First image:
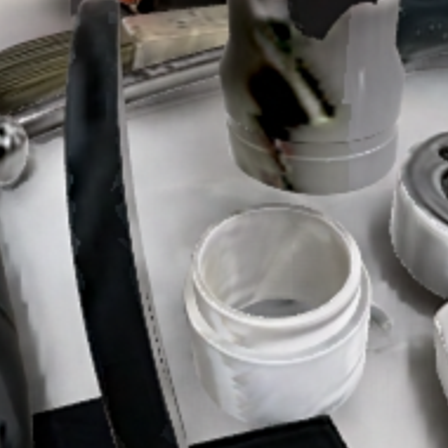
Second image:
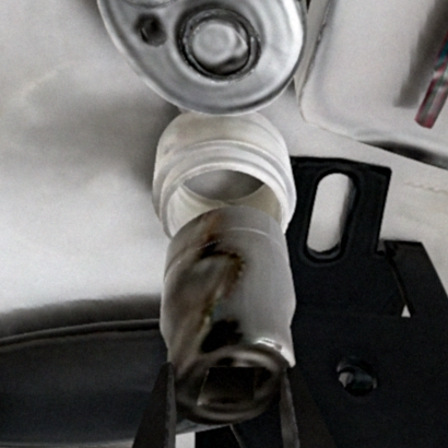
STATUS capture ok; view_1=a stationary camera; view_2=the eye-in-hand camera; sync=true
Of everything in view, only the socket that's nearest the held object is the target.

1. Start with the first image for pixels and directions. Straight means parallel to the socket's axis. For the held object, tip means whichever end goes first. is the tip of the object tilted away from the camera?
yes
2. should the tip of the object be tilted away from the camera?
no
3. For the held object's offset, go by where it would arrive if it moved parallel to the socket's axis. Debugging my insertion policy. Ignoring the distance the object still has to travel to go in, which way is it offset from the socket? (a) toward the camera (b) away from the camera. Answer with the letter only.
b
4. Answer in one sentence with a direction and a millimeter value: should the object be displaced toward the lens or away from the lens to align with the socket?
It should be displaced 3 mm toward the lens.
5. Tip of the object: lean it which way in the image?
Left
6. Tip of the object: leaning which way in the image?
Right
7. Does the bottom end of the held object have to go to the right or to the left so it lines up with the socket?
left
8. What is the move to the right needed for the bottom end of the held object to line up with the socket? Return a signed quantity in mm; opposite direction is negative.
-4
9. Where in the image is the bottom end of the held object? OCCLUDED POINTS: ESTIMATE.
(312, 151)
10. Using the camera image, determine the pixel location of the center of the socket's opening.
(275, 257)
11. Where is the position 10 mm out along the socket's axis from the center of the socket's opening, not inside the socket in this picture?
(277, 195)
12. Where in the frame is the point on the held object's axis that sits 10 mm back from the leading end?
(316, 78)
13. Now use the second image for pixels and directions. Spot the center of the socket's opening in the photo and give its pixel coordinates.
(224, 216)
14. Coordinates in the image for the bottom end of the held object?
(224, 251)
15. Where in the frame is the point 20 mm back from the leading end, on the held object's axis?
(229, 361)
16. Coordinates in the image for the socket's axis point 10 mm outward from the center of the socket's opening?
(226, 253)
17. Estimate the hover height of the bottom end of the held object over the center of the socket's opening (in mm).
15 mm
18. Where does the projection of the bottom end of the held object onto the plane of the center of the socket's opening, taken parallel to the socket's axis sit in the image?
(220, 196)
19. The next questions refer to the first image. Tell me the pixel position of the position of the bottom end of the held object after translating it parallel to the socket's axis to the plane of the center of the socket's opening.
(303, 245)
